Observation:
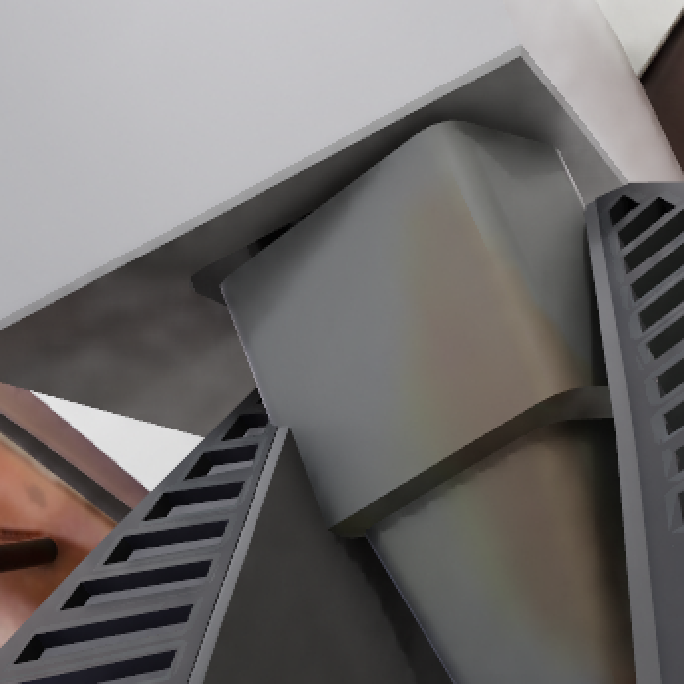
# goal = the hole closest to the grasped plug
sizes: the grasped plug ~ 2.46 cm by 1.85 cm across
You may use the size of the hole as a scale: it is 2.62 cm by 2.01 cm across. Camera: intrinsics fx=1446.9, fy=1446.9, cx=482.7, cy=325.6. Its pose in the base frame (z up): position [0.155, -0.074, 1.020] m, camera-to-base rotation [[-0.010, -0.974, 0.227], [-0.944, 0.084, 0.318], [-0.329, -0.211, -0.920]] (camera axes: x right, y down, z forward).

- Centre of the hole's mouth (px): (373, 242)
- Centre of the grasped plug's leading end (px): (391, 220)
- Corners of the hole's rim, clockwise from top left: (173, 283), (474, 126), (553, 206), (292, 336)
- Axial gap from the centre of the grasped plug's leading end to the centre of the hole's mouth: 1 mm
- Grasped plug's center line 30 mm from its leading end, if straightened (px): (528, 581)
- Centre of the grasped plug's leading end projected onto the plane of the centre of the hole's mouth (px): (387, 211)

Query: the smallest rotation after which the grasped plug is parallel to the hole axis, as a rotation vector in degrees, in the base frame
[-1, 3, -2]

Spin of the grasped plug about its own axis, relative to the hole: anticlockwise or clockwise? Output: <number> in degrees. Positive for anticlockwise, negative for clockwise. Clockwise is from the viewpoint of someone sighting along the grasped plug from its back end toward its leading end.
16

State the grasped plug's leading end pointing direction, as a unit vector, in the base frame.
[0.92, 0.39, 0.05]

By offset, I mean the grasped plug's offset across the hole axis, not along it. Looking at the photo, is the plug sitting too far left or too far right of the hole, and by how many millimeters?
Too far right, 2 mm

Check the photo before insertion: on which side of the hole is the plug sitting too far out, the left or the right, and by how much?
The right, 2 mm

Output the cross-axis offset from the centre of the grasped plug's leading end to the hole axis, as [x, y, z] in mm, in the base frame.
[-1.1, 2.9, -4.0]

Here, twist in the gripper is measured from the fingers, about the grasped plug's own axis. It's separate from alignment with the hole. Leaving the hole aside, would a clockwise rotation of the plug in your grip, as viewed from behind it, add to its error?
No

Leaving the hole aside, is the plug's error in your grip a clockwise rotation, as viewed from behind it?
No

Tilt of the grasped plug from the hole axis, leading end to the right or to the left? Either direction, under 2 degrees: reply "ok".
Left

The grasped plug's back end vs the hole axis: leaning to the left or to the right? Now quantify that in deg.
Right, 3 degrees

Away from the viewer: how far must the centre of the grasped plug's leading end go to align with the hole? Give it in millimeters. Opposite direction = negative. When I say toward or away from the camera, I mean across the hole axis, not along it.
5

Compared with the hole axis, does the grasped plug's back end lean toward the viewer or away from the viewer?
Away

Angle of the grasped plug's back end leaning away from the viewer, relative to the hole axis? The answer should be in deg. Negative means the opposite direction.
2

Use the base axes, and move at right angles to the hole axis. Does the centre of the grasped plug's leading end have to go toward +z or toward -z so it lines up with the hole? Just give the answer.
-z
